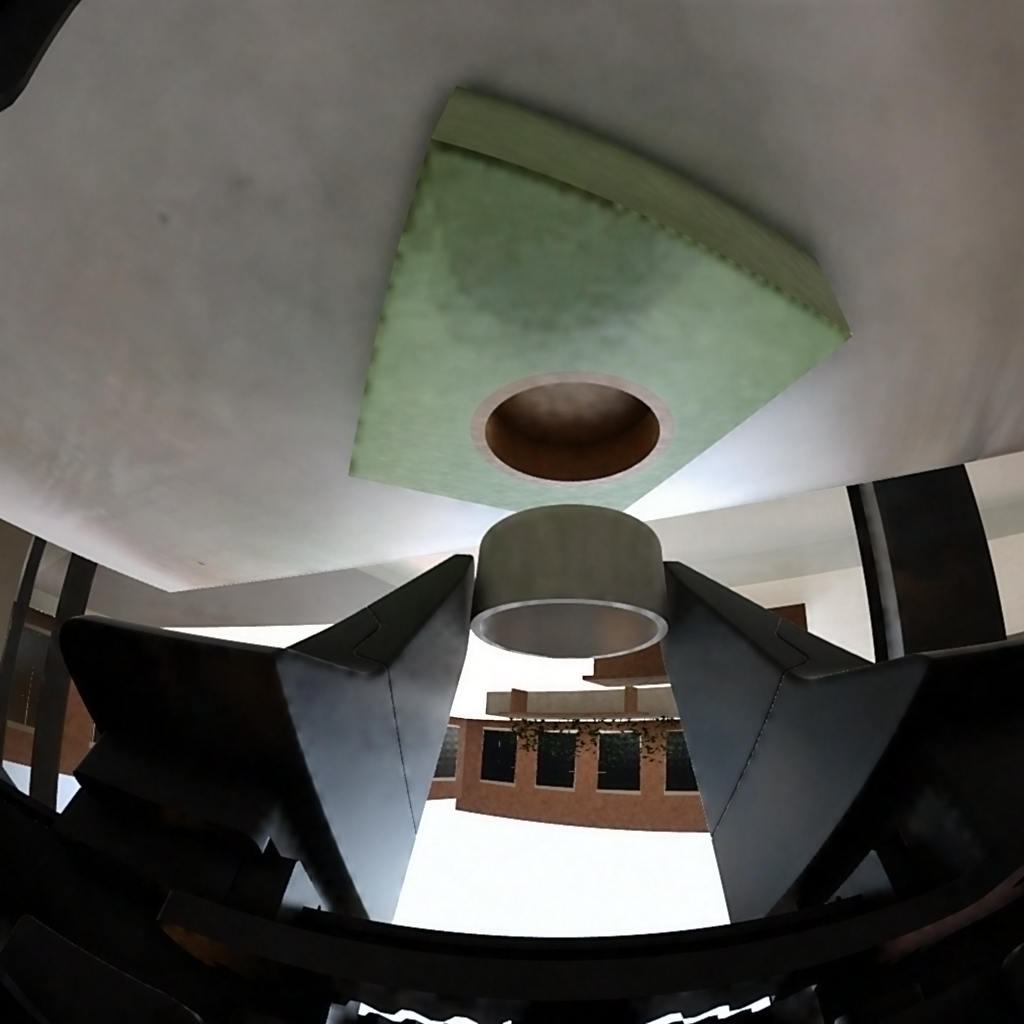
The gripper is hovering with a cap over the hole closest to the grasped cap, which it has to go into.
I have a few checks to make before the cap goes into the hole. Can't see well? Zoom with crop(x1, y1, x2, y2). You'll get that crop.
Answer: crop(420, 260, 870, 710)
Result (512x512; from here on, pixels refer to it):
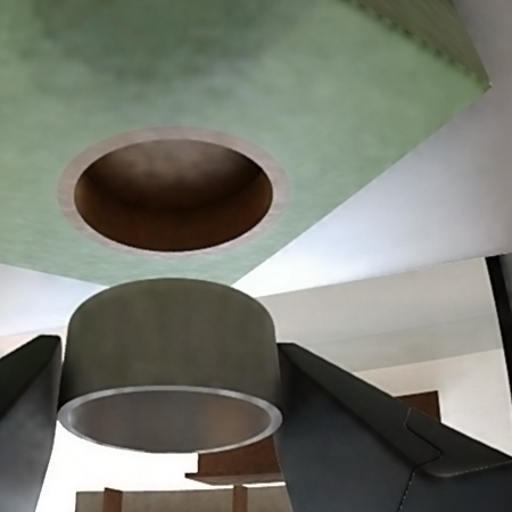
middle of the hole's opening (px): (174, 203)
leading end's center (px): (171, 325)
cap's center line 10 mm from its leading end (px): (170, 376)
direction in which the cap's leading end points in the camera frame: [0.07, -0.86, 0.50]
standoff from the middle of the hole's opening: 26.6 mm
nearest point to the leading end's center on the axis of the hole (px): (173, 325)
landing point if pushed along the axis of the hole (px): (172, 204)
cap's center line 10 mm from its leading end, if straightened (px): (170, 377)
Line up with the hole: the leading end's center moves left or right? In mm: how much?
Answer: 0.3 mm right
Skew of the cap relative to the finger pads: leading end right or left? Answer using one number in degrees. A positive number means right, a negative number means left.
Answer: 1
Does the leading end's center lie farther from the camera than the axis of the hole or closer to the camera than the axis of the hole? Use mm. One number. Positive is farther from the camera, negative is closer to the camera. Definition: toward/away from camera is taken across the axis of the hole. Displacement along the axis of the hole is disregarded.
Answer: 0.1
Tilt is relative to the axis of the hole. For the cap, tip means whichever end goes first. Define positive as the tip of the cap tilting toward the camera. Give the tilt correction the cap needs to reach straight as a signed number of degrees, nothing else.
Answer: 5
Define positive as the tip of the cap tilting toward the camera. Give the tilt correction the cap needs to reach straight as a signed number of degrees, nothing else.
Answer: 5
